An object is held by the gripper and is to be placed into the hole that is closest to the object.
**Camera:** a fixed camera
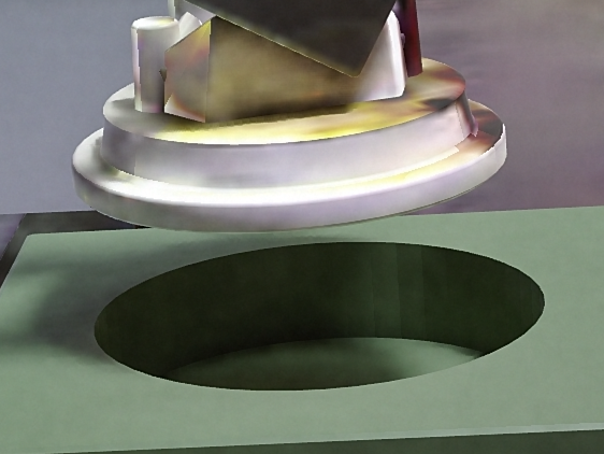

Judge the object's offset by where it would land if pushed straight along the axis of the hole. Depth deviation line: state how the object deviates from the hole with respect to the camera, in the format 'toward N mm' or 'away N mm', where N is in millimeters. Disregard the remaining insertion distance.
away 3.0 mm
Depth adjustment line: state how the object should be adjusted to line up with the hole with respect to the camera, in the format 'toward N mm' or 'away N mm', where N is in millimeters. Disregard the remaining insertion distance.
toward 3.0 mm
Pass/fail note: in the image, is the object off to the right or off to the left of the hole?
Off to the left
